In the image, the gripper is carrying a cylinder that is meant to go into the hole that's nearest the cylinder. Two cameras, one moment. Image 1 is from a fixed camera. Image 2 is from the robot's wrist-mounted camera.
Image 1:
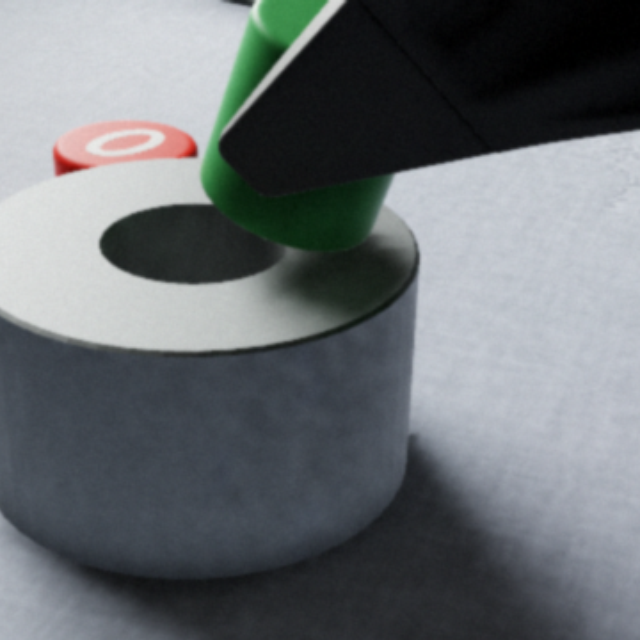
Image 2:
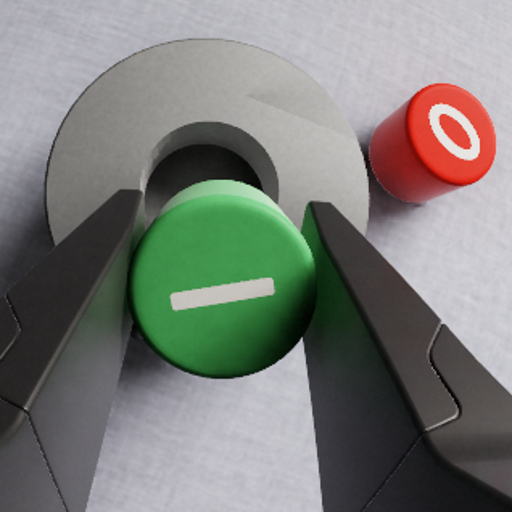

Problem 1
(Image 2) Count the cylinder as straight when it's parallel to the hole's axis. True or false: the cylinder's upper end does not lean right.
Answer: true
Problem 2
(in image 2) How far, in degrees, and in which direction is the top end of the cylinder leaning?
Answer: 5° to the left
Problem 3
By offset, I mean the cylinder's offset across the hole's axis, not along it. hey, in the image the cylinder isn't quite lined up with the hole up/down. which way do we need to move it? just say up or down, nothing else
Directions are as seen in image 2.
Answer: up
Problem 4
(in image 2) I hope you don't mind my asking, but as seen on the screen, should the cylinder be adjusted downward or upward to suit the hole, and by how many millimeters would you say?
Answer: Upward, 14.1 mm
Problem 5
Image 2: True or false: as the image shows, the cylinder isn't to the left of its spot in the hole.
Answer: True
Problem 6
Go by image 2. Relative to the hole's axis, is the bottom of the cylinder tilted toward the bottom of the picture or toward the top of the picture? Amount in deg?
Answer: up, 17°
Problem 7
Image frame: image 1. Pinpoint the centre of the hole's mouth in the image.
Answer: [195, 241]
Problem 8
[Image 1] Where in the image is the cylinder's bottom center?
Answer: [285, 202]
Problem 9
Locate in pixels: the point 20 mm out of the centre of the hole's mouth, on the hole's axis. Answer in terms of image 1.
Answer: [192, 121]
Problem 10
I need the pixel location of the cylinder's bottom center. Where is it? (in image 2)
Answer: [220, 251]
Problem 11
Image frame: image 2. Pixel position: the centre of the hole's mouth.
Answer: [210, 187]
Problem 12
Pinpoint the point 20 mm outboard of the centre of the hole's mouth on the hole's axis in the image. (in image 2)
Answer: [219, 164]
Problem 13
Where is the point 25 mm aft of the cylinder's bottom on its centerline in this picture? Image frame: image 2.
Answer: [222, 285]
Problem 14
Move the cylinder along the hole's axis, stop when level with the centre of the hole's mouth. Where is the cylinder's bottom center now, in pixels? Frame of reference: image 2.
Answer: [217, 253]
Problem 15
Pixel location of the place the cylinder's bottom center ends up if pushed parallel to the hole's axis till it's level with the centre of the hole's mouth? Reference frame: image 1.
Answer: [285, 240]
